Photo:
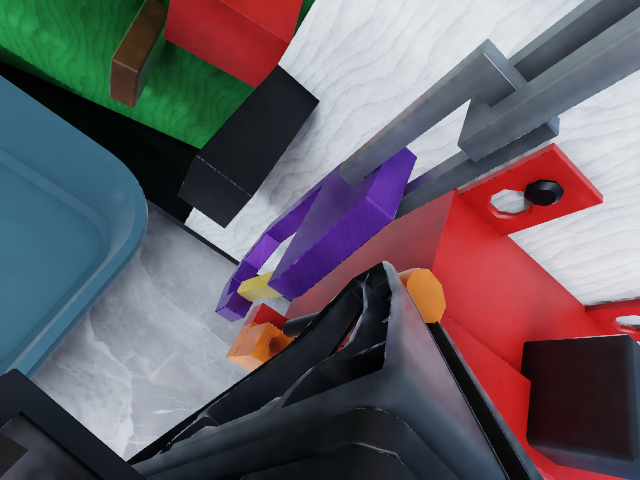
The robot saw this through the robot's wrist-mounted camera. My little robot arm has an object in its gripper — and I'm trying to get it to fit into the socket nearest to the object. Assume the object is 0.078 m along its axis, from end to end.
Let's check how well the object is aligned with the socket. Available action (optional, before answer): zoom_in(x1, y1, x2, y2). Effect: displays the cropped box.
zoom_in(230, 280, 330, 380)
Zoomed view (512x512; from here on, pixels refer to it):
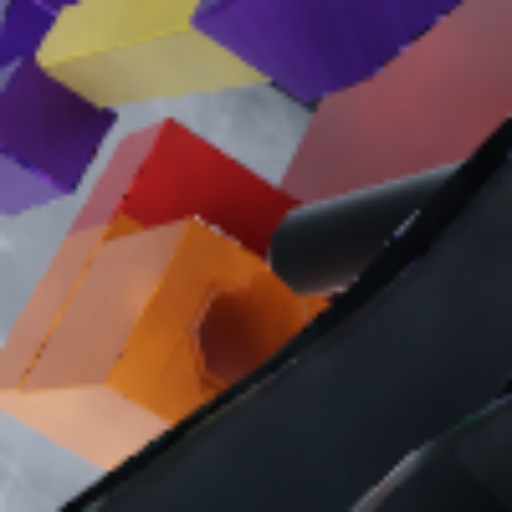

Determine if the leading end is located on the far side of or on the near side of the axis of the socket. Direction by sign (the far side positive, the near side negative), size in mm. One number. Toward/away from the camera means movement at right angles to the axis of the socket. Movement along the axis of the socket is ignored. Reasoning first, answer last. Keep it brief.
Leading end at (284, 258), socket at (250, 336)
Gap along the axis ≈ 10.1 mm
Pushed straight in, it lands at (236, 269)
Its miss has a component of 2.8 px to the near side
Scale that way ≈ 10.33 px/mm
Offset = 2.8 / 10.33 = 0.3 mm
So: -0.3

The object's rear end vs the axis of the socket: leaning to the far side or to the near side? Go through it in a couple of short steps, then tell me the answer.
Leading end at (284, 258)
10 mm back along its center line: (345, 242)
If it were straight, that would be at (337, 245)
The difference has a component of 8.5 px to the far side
At about 11.0 px/mm, that's 8.5 / 11.0 = 0.8 mm
Its rear end leans asin(0.8 / 10) = 5° that way, so its leading end points to the near side
So: far side

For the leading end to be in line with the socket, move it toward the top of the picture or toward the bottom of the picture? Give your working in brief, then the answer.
Leading end at (284, 258), socket at (250, 336)
Gap along the axis ≈ 10.1 mm
Pushed straight in, it lands at (236, 269)
Its miss has a component of 68.1 px toward the top of the picture
Scale that way ≈ 11.53 px/mm
Offset = 68.1 / 11.53 = 5.9 mm
So: down
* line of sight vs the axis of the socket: 24 degrees
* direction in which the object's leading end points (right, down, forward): [-0.57, 0.31, 0.76]
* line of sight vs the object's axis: 30 degrees
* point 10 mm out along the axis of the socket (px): (299, 328)
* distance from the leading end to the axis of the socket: 5.9 mm
